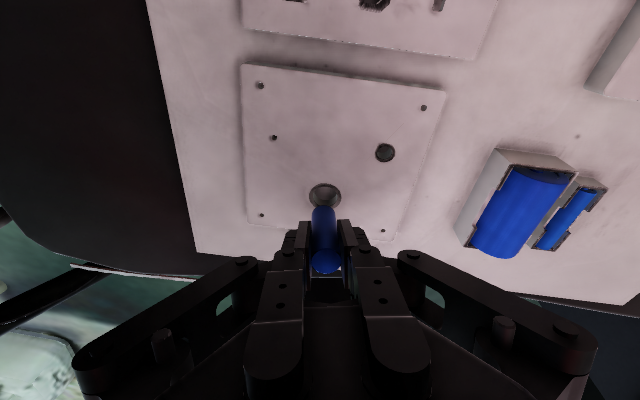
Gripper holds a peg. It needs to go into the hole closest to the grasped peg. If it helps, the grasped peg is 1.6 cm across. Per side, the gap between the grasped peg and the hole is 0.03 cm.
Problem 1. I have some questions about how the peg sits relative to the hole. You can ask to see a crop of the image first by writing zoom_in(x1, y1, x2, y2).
zoom_in(260, 150, 390, 280)
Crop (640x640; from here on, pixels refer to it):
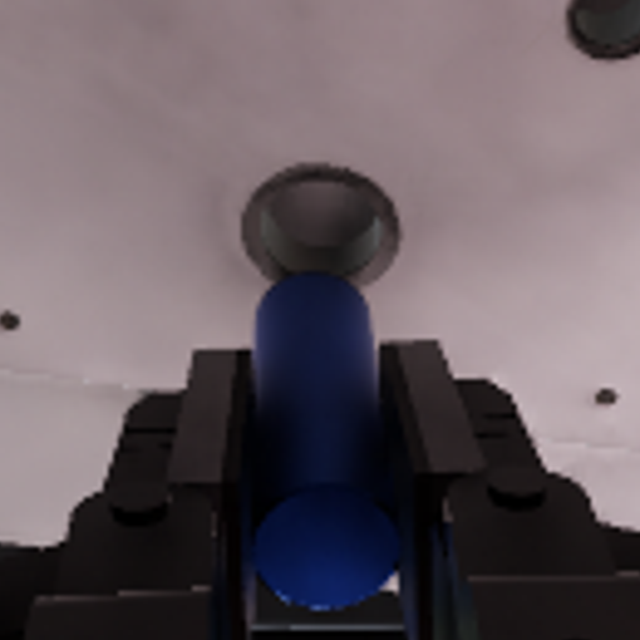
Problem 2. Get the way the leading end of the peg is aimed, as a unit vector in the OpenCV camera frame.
[-0.02, -0.42, 0.91]
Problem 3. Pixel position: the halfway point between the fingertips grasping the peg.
(320, 446)
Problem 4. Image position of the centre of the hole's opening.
(320, 231)
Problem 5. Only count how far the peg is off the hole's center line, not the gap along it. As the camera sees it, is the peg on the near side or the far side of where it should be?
the far side
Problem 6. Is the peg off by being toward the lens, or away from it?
Away from the lens, 7.7 mm.
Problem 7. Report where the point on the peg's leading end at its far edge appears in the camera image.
(308, 372)
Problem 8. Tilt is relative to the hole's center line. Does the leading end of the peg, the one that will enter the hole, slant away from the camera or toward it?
away
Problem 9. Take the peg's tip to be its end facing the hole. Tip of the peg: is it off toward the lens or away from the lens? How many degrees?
Away from the lens, 10°
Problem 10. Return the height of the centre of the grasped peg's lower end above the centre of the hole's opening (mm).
10.7 mm
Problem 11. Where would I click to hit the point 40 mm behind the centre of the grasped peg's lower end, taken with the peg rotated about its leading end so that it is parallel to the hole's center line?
(294, 542)
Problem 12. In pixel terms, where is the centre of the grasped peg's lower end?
(312, 322)
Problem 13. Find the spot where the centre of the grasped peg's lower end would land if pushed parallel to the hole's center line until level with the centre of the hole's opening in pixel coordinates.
(316, 276)
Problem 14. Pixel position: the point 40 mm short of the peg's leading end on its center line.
(322, 496)
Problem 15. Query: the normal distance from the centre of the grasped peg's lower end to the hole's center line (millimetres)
7.7 mm
